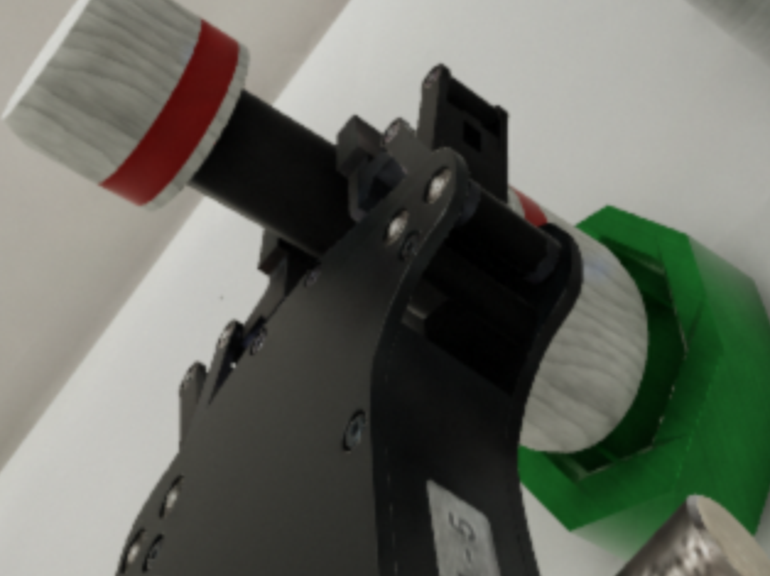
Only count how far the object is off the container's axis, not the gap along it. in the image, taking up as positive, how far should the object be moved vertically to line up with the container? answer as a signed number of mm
+1.9 mm
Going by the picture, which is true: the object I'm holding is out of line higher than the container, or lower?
lower
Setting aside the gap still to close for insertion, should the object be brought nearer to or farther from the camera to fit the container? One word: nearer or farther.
farther
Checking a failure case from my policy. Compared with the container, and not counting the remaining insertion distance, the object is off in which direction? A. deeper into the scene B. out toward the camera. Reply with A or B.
B
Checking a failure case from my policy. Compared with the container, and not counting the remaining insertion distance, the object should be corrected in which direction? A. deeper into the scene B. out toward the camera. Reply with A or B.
A
